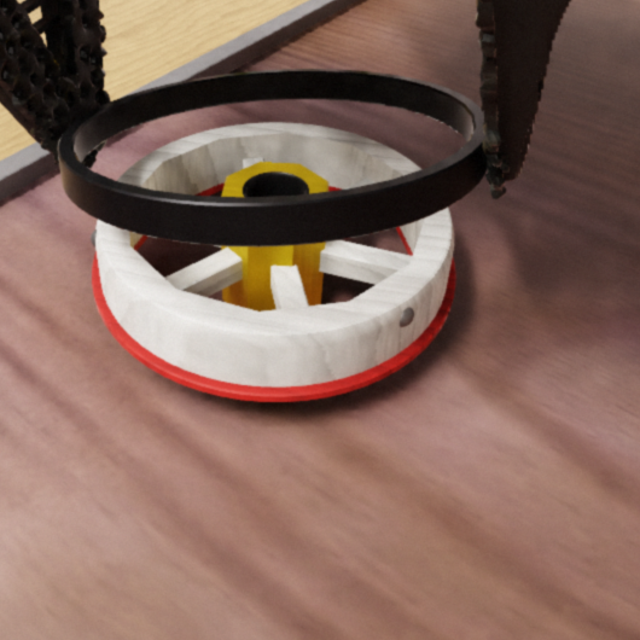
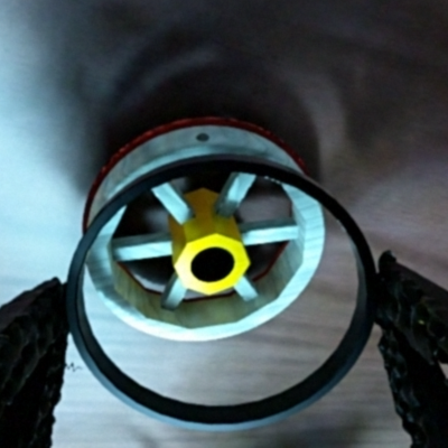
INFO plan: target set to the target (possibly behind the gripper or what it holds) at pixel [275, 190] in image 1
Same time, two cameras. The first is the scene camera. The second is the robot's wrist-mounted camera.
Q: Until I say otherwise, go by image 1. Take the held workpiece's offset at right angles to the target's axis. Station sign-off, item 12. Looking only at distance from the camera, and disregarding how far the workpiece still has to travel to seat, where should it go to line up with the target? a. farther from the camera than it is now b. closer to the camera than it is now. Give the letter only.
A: a
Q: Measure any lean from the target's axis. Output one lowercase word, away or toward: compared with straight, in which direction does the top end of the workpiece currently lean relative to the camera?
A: away
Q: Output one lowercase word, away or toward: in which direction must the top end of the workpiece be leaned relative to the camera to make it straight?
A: toward
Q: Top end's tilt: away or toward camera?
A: away
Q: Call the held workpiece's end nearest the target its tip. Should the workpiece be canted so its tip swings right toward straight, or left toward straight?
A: Left
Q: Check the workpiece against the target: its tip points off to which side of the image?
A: Right
